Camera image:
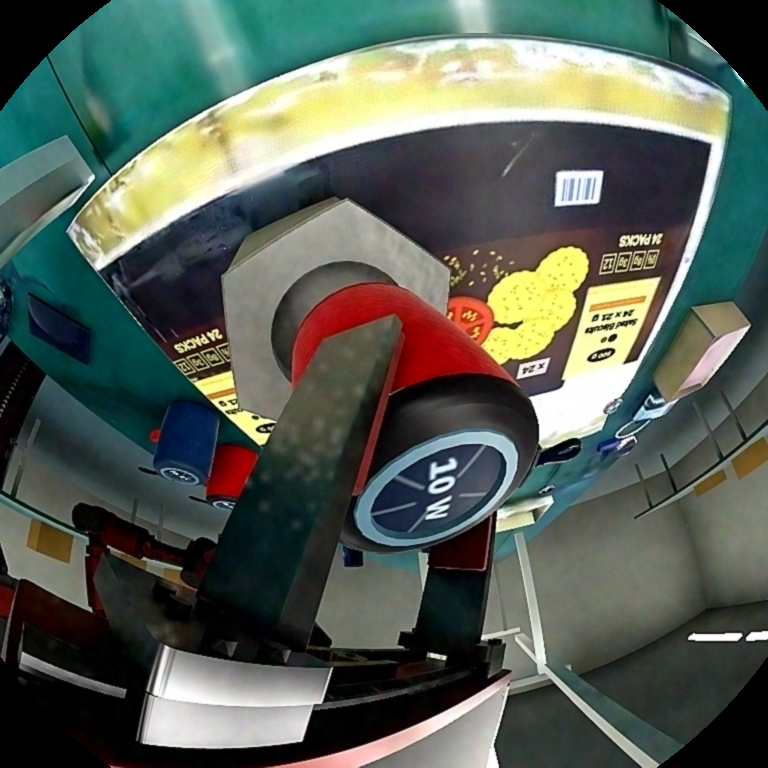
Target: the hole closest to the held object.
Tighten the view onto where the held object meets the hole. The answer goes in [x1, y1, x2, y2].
[160, 130, 600, 570]
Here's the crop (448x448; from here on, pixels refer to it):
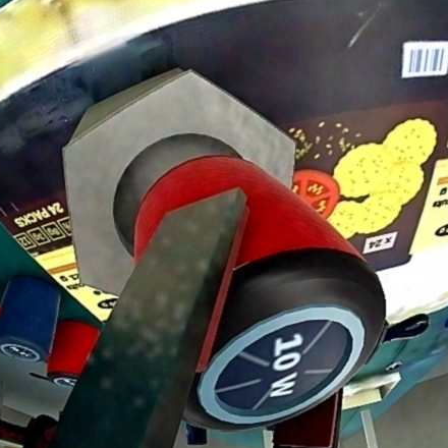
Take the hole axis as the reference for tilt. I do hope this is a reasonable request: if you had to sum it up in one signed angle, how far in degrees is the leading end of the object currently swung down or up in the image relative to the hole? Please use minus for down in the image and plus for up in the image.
+6.8°
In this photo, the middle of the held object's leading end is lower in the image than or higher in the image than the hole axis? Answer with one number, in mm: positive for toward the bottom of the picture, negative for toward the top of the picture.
+5.5
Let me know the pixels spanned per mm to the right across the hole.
1.9
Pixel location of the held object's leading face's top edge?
(212, 153)
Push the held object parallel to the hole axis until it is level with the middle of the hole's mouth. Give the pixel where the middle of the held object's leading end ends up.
(201, 217)
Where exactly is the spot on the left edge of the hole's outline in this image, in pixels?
(113, 218)
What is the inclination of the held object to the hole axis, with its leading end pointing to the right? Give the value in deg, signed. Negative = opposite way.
+4.5
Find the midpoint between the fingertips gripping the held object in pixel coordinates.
(275, 299)
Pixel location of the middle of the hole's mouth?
(189, 208)
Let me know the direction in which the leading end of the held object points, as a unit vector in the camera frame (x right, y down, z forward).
[-0.27, -0.53, 0.80]
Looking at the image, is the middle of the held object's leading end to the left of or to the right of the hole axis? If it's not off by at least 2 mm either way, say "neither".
Right
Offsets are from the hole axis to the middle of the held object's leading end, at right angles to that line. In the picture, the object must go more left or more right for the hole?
More left
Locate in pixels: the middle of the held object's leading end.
(211, 228)
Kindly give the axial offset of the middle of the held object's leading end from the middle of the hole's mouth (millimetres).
18.0 mm
